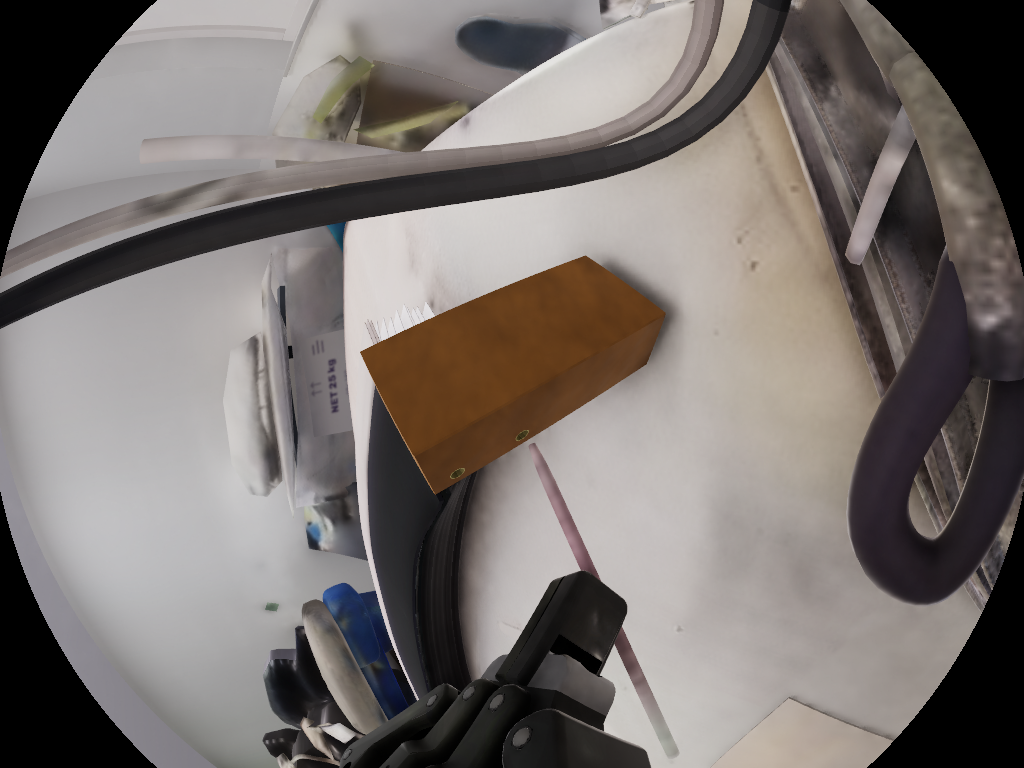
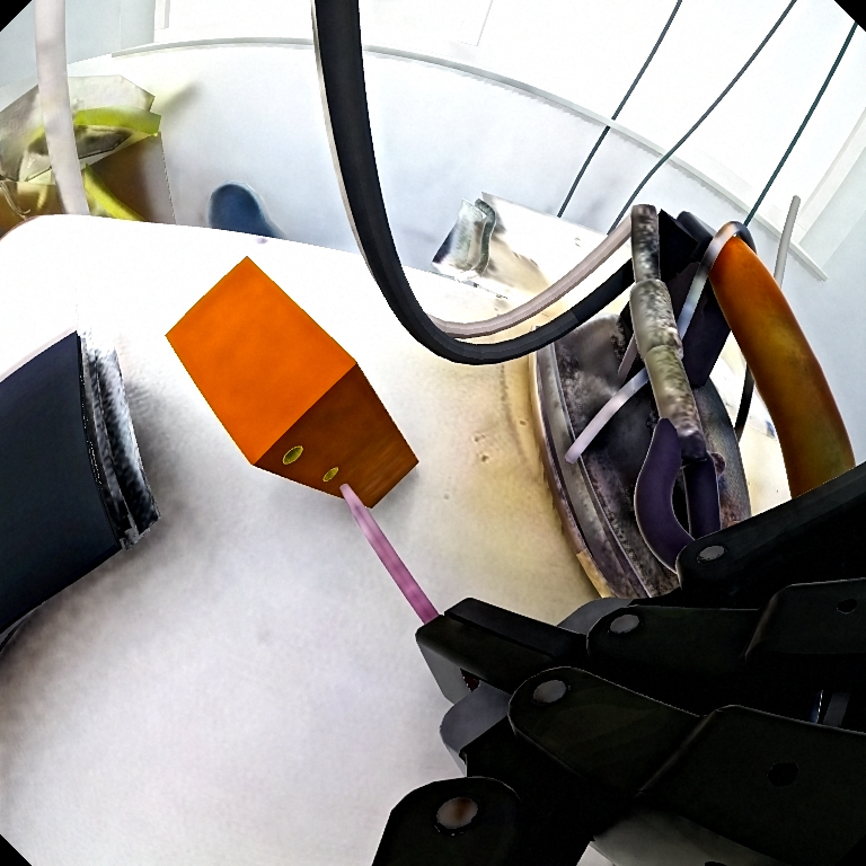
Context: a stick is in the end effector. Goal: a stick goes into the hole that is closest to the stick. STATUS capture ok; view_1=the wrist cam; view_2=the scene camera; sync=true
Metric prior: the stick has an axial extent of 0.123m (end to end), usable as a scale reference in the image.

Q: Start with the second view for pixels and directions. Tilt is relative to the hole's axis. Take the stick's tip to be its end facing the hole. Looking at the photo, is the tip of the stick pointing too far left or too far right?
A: It's pointing too far right.

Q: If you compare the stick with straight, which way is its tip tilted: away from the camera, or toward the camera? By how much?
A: Away from the camera, 11 degrees

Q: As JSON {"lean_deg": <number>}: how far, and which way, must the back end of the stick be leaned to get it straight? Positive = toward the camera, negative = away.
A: {"lean_deg": -11}
